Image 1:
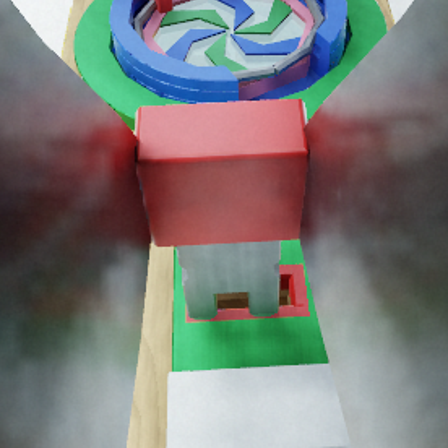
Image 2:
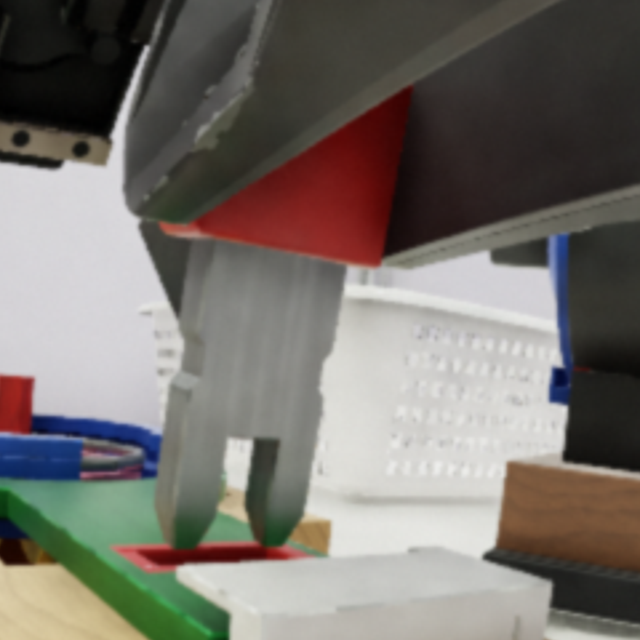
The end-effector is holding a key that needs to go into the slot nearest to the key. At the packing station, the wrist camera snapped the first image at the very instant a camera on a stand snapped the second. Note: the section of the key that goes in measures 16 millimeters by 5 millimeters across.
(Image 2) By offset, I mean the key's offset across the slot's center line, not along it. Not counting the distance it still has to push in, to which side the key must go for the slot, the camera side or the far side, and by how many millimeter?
To the far side, 6.5 mm.
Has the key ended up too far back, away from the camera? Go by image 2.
No
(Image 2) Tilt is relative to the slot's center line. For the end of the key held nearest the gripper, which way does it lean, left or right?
right
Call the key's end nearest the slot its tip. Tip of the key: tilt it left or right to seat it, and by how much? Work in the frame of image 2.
Right by 4°
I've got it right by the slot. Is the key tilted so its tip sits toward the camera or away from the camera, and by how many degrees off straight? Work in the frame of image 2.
Tip away from the camera, 6°
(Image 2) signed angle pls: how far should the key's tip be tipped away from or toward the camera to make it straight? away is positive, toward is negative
-6°
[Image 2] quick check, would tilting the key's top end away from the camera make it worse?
no
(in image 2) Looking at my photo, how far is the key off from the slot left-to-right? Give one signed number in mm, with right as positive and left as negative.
+0.7 mm
